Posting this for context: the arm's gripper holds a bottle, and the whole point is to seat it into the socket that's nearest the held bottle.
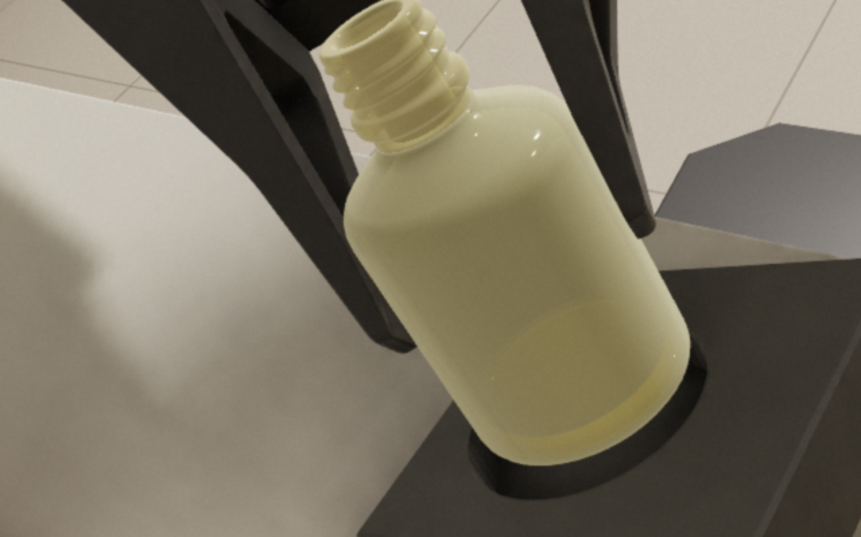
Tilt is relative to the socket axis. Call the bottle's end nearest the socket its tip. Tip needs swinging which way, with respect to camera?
Toward the camera.
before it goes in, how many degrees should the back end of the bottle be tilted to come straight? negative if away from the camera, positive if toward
-2°
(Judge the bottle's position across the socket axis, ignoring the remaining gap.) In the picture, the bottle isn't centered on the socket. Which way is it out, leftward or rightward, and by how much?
Rightward, 1.8 mm
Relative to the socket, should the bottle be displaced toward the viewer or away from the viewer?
Toward the viewer
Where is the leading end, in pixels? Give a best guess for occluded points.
[584, 385]
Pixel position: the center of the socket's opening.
[582, 402]
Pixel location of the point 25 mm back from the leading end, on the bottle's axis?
[518, 276]
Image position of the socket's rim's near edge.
[624, 473]
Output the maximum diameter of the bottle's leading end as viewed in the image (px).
230
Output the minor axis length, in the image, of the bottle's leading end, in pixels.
134
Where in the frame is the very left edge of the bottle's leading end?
[485, 442]
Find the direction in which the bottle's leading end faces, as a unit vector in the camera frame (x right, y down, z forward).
[0.50, 0.74, 0.44]
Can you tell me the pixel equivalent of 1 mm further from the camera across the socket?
3.3
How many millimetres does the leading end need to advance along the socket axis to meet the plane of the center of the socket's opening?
1.2 mm
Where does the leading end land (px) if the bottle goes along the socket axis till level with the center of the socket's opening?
[587, 390]
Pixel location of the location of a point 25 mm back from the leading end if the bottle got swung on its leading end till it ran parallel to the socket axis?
[517, 274]
